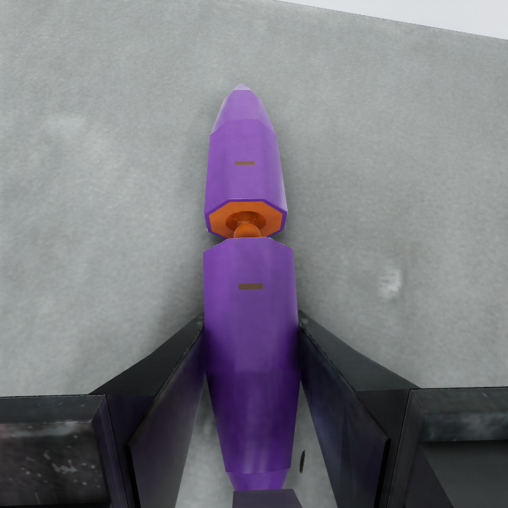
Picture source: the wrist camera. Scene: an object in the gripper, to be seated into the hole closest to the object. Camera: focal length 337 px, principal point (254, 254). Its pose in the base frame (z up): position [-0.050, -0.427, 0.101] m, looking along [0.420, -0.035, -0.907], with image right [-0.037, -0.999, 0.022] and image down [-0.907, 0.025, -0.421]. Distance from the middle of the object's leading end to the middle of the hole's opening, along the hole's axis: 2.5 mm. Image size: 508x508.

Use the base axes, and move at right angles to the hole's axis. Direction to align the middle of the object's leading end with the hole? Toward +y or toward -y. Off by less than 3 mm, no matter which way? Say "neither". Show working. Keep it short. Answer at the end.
Move to the right ≈ -0.3 mm, along [0.00, -1.00, 0.02]
Move away from the viewer ≈ 1.9 mm, along [-0.02, -0.02, -1.00]
y: -0.3 × -1.0 + 1.9 × -0.02 = 0.3 mm
Final answer: neither
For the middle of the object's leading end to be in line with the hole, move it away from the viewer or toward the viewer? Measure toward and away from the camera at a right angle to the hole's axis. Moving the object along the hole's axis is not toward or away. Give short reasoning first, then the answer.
Leading end at (246, 225), hole at (246, 222)
Gap along the axis ≈ 2.5 mm
Pushed straight in, it lands at (246, 220)
Its miss has a component of 2.3 px toward the viewer
Scale that way ≈ 1.25 px/mm
Offset = 2.3 / 1.25 = 1.8 mm
Final answer: Away
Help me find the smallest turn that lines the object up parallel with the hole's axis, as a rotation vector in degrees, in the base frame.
[0, 1, -1]
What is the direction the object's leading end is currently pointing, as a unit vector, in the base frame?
[1.00, 0.01, -0.01]
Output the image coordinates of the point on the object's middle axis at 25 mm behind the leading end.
(249, 281)
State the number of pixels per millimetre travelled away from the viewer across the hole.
1.2
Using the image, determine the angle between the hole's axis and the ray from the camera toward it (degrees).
59
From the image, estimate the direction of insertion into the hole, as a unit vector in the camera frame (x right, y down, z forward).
[-0.04, -0.90, 0.44]
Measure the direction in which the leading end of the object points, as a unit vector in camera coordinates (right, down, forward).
[-0.05, -0.90, 0.43]
